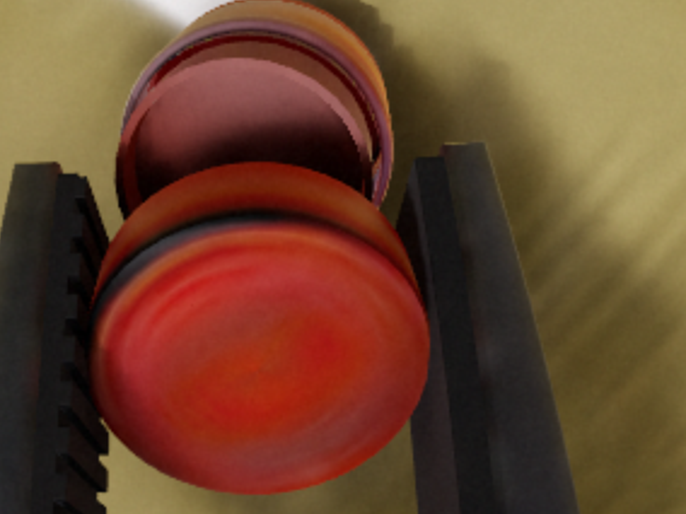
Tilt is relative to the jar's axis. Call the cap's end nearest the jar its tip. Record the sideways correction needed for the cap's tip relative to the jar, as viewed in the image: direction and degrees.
Right, 8.1°

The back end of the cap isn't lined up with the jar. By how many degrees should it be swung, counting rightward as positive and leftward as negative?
-8.1°

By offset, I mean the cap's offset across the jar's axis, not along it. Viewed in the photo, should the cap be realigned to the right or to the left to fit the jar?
Left

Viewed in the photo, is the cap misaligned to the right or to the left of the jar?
Right

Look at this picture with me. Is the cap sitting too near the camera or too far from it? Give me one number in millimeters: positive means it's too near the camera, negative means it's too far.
-10.9 mm
